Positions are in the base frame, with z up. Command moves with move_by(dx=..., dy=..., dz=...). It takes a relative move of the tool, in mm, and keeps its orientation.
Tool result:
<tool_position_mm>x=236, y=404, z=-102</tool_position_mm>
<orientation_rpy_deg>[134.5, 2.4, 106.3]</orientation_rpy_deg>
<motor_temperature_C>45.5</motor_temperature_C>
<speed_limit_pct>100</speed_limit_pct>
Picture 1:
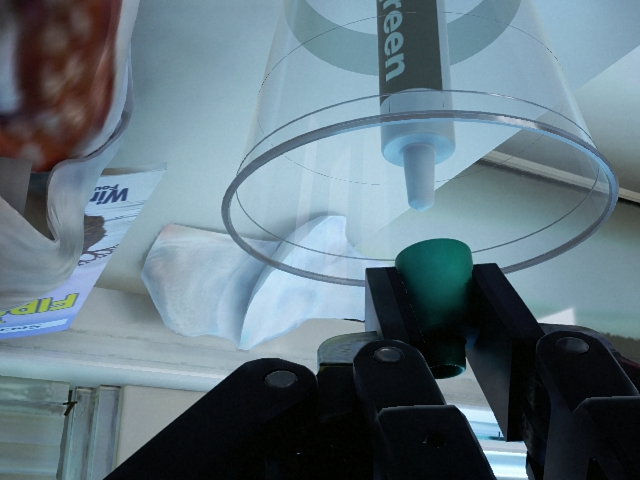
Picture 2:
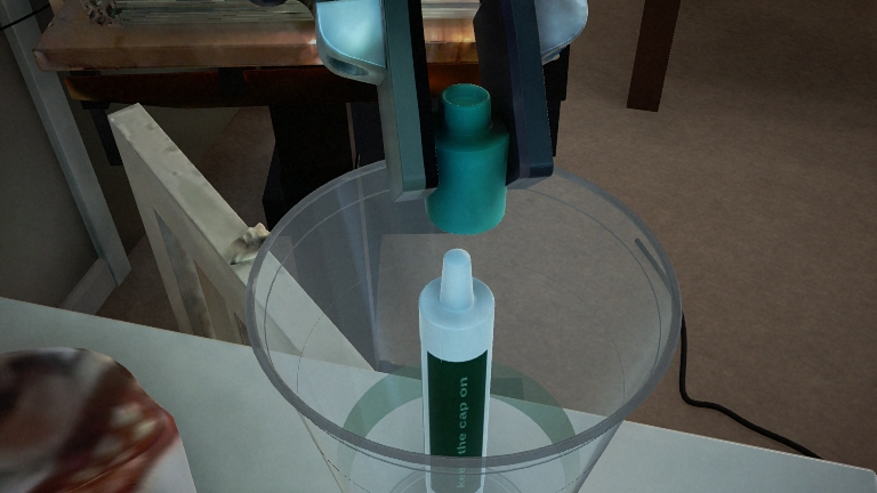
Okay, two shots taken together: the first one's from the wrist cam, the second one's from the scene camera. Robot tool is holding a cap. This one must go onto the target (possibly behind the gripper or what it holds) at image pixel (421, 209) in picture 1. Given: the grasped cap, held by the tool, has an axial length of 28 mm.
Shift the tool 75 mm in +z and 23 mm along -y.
move_by(dx=0, dy=-23, dz=75)
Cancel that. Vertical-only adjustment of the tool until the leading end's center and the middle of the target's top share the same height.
move_by(dx=0, dy=0, dz=-12)
